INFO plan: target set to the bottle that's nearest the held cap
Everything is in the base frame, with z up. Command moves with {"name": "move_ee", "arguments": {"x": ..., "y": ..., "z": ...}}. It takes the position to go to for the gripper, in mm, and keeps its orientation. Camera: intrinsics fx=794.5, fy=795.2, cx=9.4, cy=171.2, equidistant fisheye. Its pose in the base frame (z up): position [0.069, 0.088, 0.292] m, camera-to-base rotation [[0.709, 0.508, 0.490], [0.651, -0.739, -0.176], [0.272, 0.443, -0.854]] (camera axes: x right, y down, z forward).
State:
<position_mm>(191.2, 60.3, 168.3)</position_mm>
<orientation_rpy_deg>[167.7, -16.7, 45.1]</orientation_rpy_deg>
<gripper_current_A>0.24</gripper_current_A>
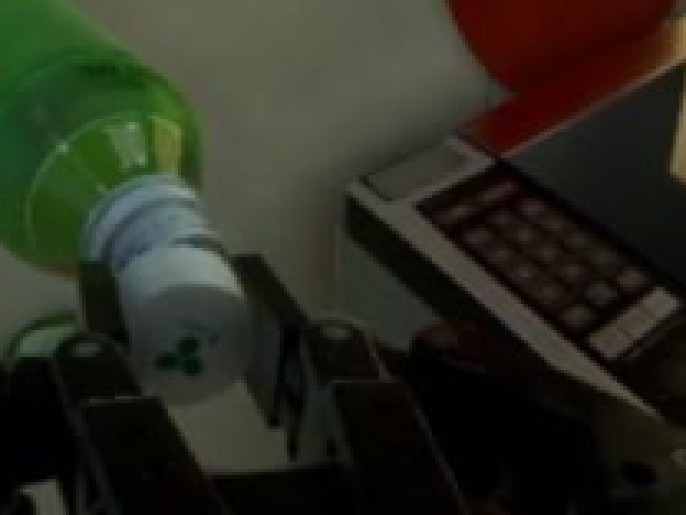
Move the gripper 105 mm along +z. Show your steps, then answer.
Now at (191.2, 60.3, 168.3)
Move by (0.0, 0.0, 105.0)
x: 191.2 + 0.0 = 191.2
y: 60.3 + 0.0 = 60.3
z: 168.3 + 105.0 = 273.3
Answer: {"name": "move_ee", "arguments": {"x": 191.2, "y": 60.3, "z": 273.3}}
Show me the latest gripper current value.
0.24 A
